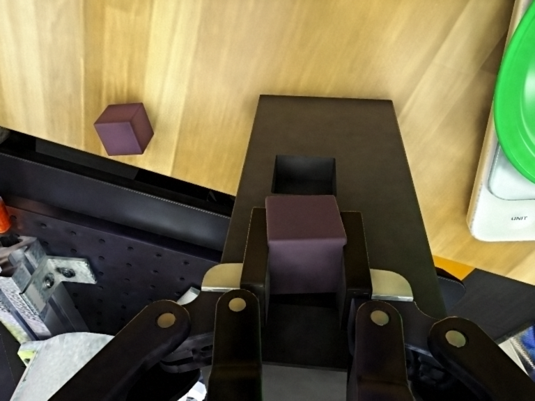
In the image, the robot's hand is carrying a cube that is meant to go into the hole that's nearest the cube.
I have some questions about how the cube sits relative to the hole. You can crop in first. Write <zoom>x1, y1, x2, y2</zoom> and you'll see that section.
<zoom>230, 170, 400, 340</zoom>
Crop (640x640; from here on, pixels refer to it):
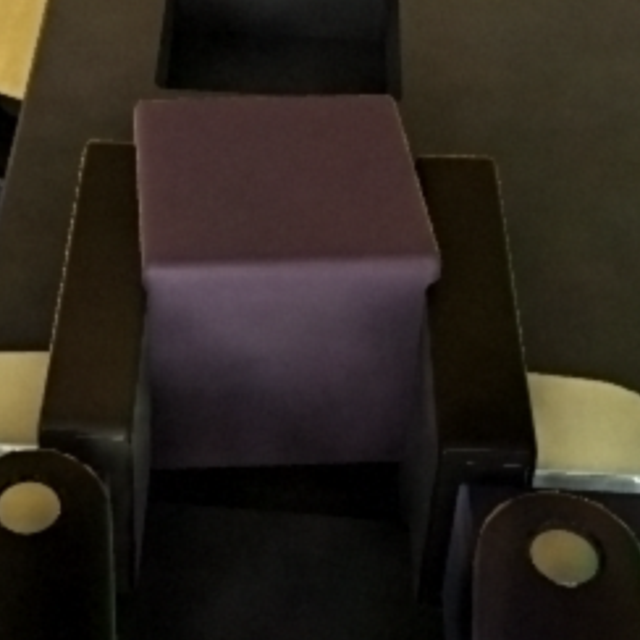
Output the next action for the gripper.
Tilt the cube's rear end 7° nearer to the camera, pivoting on its leading end. Twist it 8° clockwise, as seen from its rear end. Then push it straight in.
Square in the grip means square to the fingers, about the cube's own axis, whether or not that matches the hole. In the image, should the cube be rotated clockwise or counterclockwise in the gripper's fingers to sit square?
clockwise
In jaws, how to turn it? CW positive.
+6°
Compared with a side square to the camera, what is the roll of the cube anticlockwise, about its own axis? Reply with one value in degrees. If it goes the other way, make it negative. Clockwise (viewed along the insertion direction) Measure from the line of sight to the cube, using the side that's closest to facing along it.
8
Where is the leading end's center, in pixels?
(266,372)
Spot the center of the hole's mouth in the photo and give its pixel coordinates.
(262,380)
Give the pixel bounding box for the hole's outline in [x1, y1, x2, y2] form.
[95, 259, 419, 523]
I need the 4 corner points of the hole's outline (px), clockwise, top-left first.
(128,259), (409,278), (419,523), (95,496)
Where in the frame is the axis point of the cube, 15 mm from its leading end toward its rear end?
(273,259)
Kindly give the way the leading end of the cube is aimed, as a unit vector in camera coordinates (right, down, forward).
[0.01, 0.81, 0.58]
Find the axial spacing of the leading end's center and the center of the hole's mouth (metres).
0.0018
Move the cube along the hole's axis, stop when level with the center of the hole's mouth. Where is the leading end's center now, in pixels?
(266,383)
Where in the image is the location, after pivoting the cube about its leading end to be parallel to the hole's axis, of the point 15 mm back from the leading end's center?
(274,272)
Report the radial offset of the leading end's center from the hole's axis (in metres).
0.0005
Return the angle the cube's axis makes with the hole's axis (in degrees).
7
